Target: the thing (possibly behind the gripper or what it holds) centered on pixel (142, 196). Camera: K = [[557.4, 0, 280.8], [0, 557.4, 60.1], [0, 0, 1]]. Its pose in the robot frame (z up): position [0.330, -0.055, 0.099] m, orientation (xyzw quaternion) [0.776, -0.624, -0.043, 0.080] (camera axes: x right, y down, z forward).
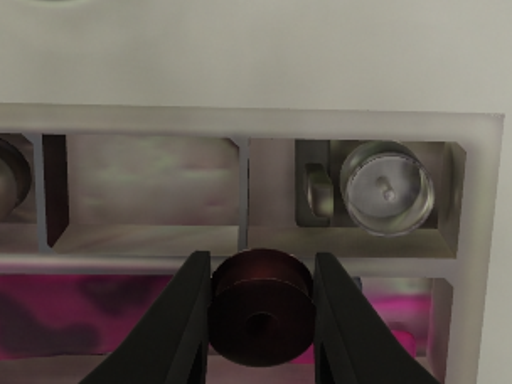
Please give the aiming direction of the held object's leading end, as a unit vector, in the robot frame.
[0.19, 0.04, -0.98]

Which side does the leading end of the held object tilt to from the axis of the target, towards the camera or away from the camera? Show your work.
If it were straight, the held object would be seen about 33° from end-on
It's seen about 44° from end-on
Its tail end leans 44 - 33 = 11° away from the camera, so its leading end points towards the camera
Final answer: towards

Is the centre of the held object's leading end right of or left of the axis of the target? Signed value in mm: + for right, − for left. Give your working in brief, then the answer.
Leading end at (261, 290), target at (142, 196)
Gap along the axis ≈ 22.3 mm
Pushed straight in, it lands at (261, 234)
Its miss has a component of 125.1 px right
Scale that way ≈ 4.34 px/mm
Offset = 125.1 / 4.34 = 28.8 mm
Final answer: 28.8

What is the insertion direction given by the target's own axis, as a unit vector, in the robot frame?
[0.00, 0.00, -1.00]

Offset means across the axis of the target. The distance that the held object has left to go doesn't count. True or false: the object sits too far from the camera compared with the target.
True

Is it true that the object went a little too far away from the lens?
Yes

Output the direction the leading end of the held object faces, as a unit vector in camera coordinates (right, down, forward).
[-0.03, -0.37, 0.93]

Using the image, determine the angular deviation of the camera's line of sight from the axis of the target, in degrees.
26

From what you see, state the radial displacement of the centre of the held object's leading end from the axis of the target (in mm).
29.0
